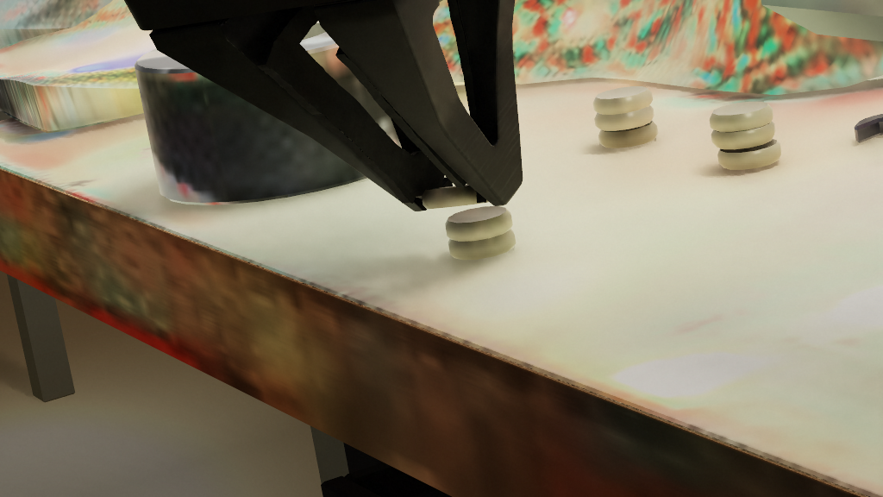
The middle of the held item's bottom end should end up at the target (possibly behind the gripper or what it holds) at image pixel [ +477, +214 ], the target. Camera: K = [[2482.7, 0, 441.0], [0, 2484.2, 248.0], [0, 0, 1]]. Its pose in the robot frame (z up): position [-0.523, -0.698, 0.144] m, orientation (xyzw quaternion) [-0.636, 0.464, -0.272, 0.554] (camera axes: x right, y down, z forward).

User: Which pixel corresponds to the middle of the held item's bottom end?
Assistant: (457, 205)
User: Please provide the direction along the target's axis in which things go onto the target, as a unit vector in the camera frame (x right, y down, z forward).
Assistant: [0.17, 0.96, 0.24]
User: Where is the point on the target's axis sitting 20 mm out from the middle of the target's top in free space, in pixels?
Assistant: (463, 132)
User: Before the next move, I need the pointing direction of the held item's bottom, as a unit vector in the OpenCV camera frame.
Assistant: [0.11, 0.99, 0.04]
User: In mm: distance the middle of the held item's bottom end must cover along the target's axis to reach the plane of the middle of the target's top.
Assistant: 4.4 mm
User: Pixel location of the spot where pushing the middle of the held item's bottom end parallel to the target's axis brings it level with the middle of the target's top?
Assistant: (461, 223)
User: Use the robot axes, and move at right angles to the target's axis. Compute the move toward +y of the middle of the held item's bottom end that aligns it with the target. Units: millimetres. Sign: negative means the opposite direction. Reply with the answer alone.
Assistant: -0.9
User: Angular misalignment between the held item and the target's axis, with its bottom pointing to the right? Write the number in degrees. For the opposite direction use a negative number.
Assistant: -3
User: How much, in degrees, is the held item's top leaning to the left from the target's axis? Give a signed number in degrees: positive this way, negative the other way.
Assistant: -3
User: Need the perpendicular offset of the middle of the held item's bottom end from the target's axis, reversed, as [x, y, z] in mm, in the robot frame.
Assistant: [7.4, -0.9, 0.0]
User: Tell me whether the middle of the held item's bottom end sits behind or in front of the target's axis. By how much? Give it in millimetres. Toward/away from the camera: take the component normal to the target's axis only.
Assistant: 6.1 mm in front
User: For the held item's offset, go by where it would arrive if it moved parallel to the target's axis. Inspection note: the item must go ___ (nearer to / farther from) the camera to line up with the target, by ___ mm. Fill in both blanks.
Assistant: Farther from, 6.1 mm
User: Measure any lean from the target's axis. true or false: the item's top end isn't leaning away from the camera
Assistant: false
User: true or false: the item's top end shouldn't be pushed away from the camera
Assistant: true
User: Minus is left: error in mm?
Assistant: -4.1 mm
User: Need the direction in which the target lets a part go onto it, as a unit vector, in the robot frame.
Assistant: [0.00, 0.00, -1.00]
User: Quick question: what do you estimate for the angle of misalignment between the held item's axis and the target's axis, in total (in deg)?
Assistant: 12
